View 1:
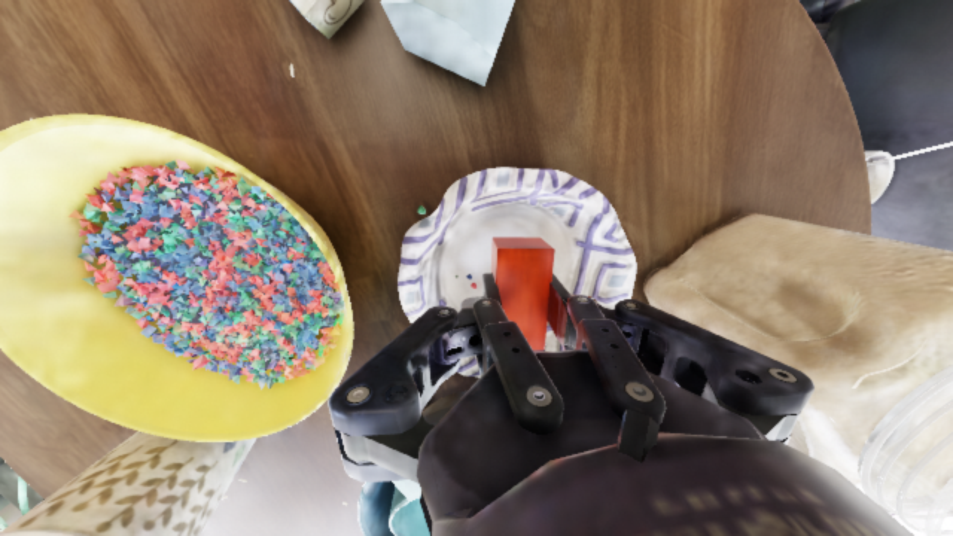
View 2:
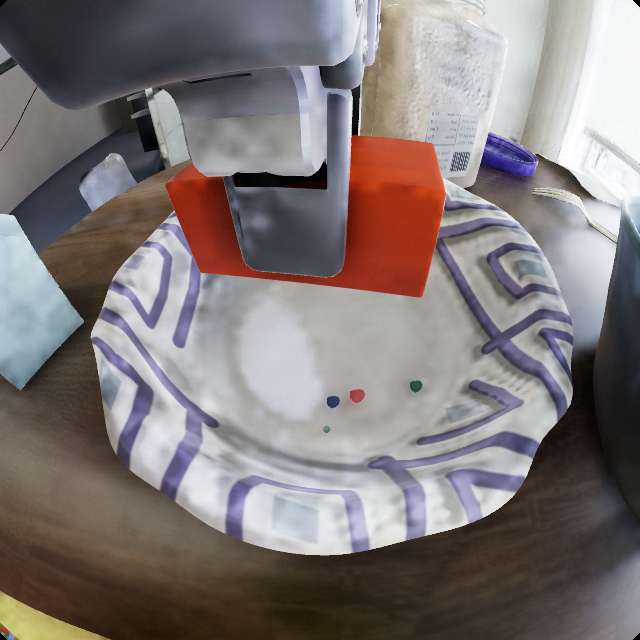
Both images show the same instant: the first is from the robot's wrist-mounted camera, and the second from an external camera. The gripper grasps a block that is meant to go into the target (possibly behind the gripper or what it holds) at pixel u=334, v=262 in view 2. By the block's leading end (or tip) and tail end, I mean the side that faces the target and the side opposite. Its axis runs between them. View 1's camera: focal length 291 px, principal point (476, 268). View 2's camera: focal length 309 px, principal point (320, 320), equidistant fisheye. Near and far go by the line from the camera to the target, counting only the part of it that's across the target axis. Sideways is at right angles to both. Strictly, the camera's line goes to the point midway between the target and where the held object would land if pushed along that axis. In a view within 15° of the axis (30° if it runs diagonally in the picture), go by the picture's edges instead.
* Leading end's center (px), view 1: (513, 283)
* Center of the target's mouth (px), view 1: (514, 288)
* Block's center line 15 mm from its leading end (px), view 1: (518, 293)
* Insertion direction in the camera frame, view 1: [-0.06, -0.36, 0.93]
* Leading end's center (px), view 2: (314, 248)
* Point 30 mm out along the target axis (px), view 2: (337, 165)
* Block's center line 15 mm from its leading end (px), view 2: (310, 201)
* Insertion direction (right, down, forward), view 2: [0.01, 0.63, 0.78]
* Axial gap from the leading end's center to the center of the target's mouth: 5 mm
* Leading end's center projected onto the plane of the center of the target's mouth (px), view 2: (315, 263)
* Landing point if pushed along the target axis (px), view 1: (512, 280)
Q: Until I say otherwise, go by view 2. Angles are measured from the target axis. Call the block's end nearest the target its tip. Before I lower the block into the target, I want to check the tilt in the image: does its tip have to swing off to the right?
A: No
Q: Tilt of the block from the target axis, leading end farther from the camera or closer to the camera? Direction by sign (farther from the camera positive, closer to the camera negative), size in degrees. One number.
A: 0.1
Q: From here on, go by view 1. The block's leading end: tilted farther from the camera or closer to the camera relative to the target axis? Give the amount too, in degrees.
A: 3.0° farther
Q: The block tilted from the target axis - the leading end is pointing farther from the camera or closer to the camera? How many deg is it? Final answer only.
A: 3.0° farther
